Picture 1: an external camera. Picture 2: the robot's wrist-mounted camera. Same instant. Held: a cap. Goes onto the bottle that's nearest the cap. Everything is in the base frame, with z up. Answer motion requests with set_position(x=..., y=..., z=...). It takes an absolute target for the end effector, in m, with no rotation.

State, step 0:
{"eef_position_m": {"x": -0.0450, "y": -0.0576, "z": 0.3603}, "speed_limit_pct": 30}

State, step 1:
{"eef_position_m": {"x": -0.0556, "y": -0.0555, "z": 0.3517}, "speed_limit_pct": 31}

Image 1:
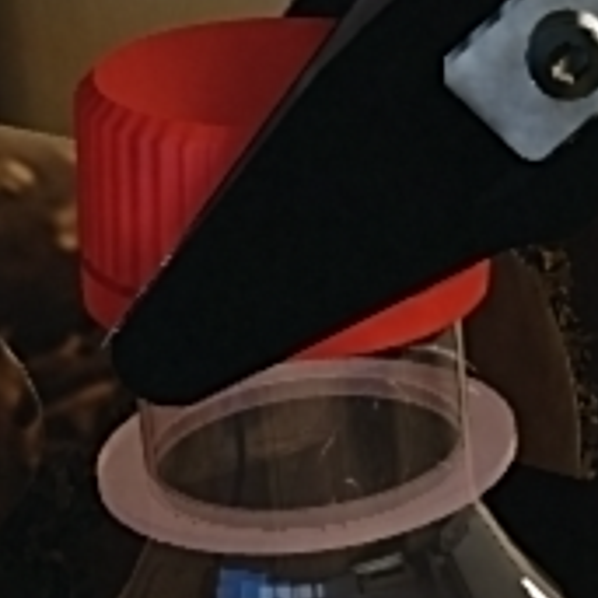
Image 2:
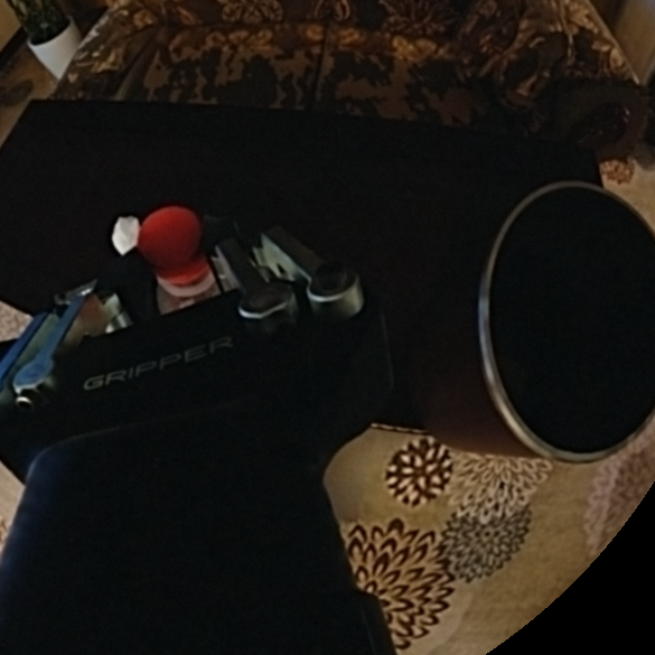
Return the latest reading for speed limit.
31%
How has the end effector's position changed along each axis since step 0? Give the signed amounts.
{"x": -0.0106, "y": 0.0021, "z": -0.0086}
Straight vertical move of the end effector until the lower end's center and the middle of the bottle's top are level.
set_position(x=-0.0556, y=-0.0555, z=0.3384)
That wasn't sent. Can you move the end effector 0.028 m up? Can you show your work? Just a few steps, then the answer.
Now at {"x": -0.0556, "y": -0.0555, "z": 0.3517}
Move by {"x": 0.0000, "y": 0.0000, "z": 0.0280}
x: -0.0556 + 0.0000 = -0.0556
y: -0.0555 + 0.0000 = -0.0555
z: 0.3517 + 0.0280 = 0.3797
So: set_position(x=-0.0556, y=-0.0555, z=0.3797)
